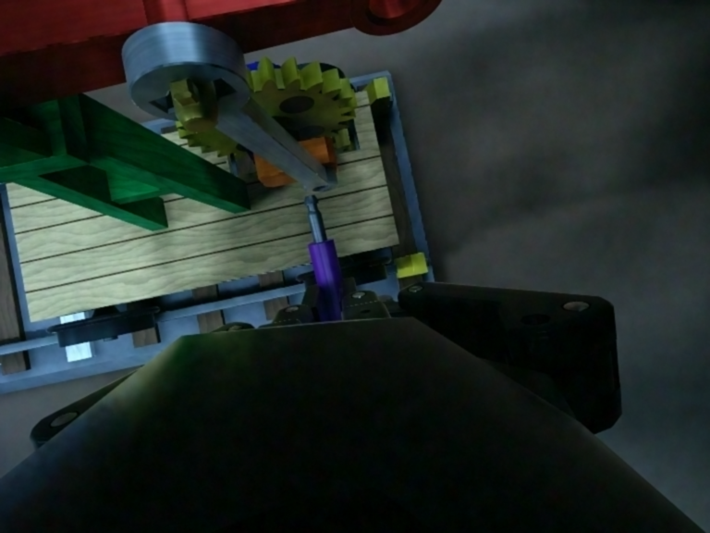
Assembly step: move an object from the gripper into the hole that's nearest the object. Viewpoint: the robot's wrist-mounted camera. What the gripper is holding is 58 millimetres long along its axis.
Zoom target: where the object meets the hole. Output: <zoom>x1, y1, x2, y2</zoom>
<zoom>250, 170, 360, 280</zoom>
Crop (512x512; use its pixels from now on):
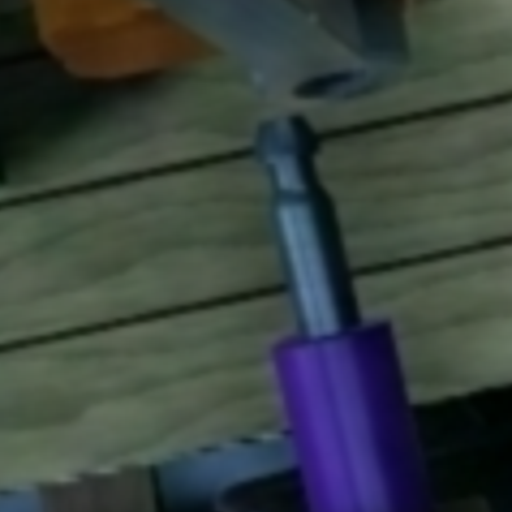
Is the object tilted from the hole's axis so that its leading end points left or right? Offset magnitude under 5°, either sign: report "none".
none
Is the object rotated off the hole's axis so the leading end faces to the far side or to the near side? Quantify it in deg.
12° to the near side
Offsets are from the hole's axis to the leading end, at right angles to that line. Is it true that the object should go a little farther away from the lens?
Yes
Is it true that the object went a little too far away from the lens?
No
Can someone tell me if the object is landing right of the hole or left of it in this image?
It's landing left of it.
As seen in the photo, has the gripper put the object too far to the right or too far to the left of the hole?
It has put it too far to the left.
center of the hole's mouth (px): (335, 83)
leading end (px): (279, 118)
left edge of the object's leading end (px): (251, 124)
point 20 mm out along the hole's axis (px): (379, 293)
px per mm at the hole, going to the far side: 2.5
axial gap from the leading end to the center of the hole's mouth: 3 mm
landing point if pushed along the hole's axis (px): (272, 83)
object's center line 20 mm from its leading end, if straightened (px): (325, 335)
